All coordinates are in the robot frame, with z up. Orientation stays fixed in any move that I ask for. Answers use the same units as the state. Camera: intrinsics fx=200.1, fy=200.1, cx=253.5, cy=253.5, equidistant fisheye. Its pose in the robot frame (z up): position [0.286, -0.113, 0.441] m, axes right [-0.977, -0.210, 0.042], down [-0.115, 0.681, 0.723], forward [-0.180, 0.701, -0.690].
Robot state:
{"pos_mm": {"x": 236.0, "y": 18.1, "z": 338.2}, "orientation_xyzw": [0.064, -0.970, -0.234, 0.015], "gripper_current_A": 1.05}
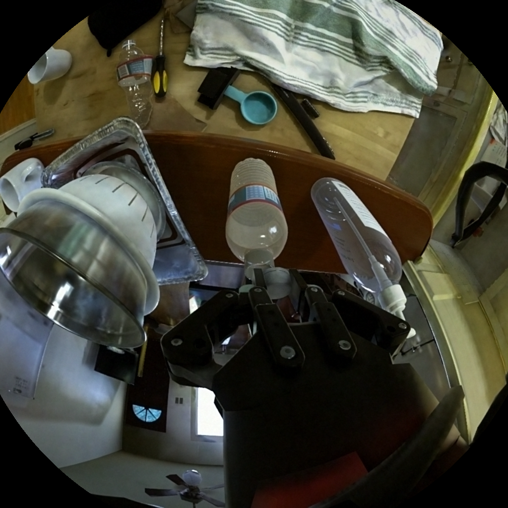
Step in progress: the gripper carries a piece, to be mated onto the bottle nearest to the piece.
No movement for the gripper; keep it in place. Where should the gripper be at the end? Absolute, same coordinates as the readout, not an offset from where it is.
{"x": 236.0, "y": 18.1, "z": 338.2}
